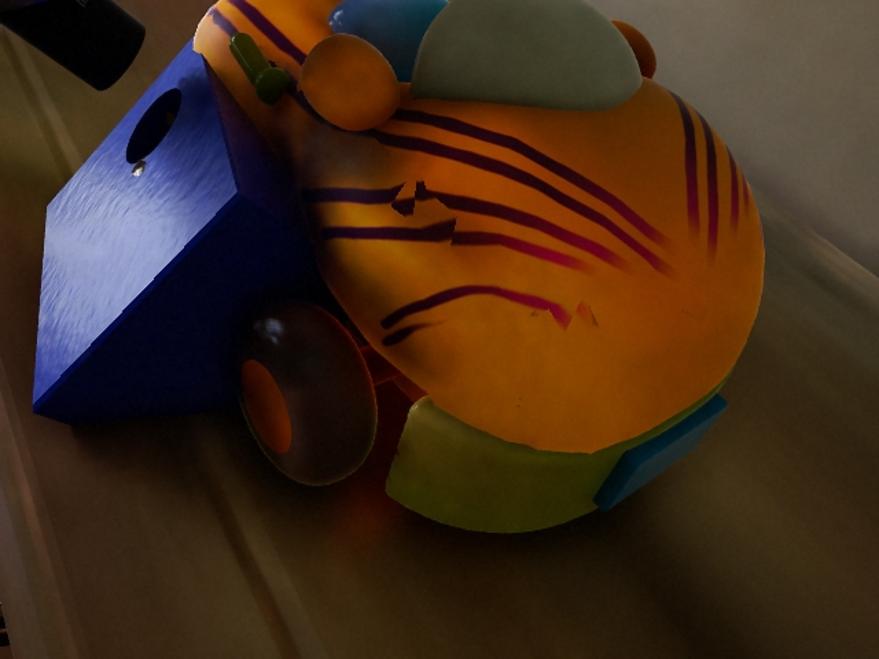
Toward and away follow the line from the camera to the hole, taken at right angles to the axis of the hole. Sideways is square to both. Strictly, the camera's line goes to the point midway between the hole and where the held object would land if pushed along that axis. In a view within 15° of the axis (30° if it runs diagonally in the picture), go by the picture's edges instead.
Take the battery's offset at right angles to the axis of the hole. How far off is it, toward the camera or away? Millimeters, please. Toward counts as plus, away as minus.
-4 mm

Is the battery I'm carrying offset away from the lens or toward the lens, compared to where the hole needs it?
It's offset away from the lens.

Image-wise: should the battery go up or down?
Down
